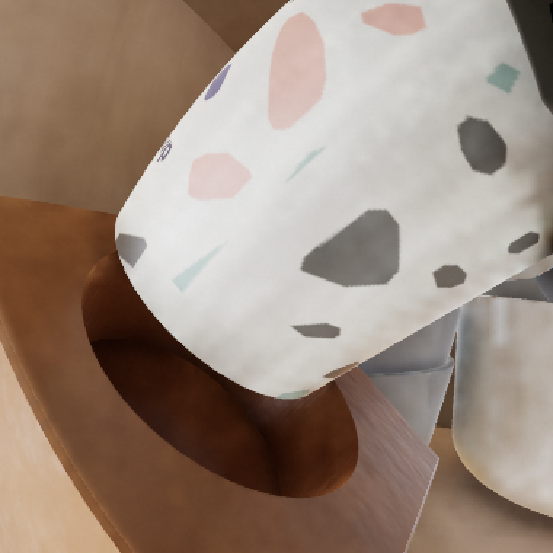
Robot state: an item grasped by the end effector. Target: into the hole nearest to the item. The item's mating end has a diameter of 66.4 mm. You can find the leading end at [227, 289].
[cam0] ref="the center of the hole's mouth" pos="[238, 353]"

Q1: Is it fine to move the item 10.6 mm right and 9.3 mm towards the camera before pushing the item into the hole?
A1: No. Swing the item's rear end 6° left, pivoting on its leading end. Then make that move, and guide it straight in.
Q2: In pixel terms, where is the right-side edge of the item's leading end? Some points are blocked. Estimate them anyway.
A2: [317, 380]
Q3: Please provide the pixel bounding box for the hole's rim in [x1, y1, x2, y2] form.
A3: [82, 247, 358, 497]
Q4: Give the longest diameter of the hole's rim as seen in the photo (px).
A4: 332
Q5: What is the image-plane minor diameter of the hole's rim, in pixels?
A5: 168
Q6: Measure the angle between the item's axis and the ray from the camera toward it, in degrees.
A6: 67
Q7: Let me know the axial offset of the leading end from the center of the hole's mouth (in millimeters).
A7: 5.9
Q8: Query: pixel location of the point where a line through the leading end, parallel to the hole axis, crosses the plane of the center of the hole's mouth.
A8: [212, 308]
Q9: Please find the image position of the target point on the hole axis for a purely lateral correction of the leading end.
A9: [254, 333]
